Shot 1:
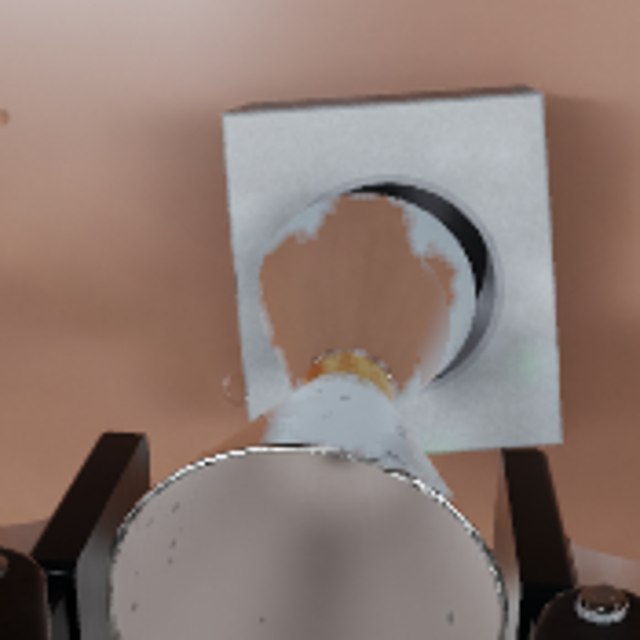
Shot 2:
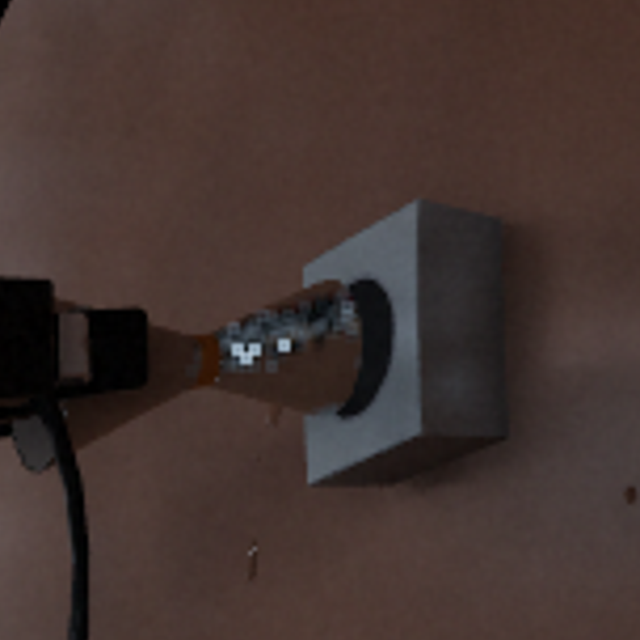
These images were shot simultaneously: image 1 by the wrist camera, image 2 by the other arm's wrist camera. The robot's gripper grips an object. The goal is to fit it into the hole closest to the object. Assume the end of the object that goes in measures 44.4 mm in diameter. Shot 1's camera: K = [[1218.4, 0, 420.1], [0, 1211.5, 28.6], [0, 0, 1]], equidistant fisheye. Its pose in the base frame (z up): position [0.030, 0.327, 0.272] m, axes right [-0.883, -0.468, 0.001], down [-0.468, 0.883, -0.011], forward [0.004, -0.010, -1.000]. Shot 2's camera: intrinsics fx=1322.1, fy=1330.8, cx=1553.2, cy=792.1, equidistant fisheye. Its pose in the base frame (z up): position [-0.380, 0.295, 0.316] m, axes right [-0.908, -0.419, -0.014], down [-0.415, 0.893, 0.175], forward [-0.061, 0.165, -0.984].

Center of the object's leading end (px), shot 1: (366, 297)
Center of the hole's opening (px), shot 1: (388, 288)
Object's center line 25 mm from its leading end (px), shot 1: (357, 342)
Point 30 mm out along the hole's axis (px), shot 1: (384, 320)
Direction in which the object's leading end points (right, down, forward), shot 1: [0.02, -0.12, 0.99]
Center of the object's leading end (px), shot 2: (325, 348)
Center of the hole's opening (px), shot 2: (354, 348)
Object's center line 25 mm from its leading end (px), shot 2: (268, 353)
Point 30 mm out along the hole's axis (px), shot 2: (287, 341)
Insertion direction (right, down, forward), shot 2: [0.01, -0.18, 0.98]
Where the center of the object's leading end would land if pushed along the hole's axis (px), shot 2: (347, 350)
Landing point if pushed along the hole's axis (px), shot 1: (368, 288)

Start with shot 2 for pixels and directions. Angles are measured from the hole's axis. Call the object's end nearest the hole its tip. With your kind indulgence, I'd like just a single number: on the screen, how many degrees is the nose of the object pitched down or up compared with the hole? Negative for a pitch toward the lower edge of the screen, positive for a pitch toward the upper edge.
+7°

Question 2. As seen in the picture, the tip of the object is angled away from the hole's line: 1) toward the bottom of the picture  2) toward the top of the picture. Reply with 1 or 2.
2

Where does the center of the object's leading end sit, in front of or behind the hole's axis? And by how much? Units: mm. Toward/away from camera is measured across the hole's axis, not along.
4.2 mm behind
